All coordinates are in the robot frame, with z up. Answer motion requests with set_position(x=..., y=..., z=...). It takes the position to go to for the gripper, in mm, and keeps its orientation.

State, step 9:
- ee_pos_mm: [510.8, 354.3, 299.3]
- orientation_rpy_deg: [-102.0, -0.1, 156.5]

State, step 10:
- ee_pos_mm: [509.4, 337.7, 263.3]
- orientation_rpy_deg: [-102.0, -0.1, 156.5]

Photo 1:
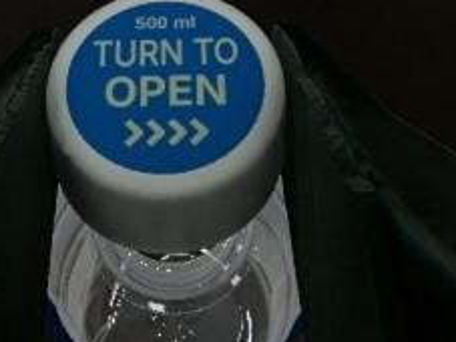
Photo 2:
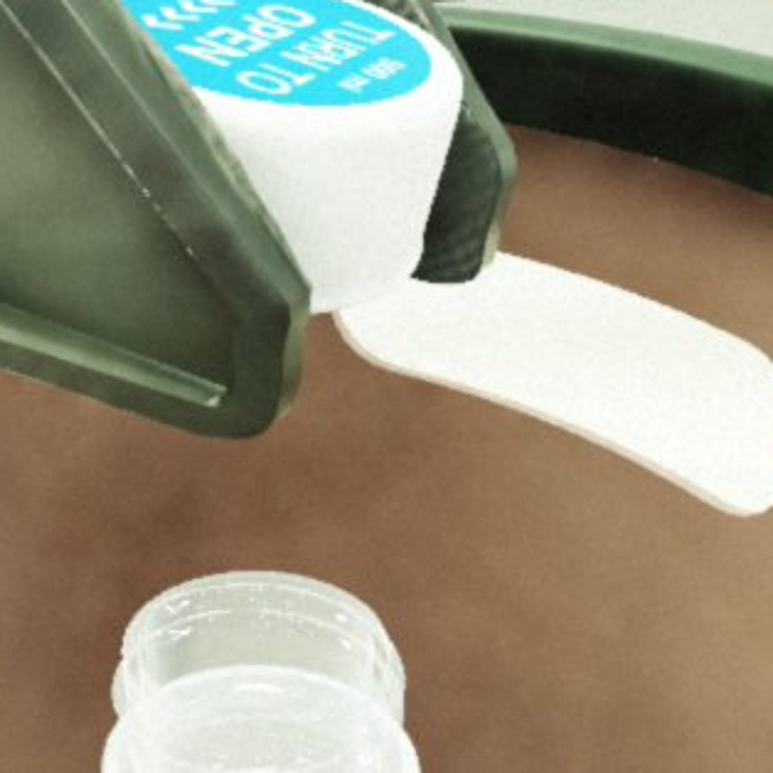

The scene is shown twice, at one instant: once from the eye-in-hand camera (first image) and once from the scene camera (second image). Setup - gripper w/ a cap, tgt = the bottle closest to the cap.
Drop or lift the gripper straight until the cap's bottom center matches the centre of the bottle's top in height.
set_position(x=509.4, y=337.7, z=221.4)

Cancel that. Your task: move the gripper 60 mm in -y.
set_position(x=509.4, y=277.7, z=263.3)

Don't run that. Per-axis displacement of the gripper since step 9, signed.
[-1.4, -16.6, -36.0]
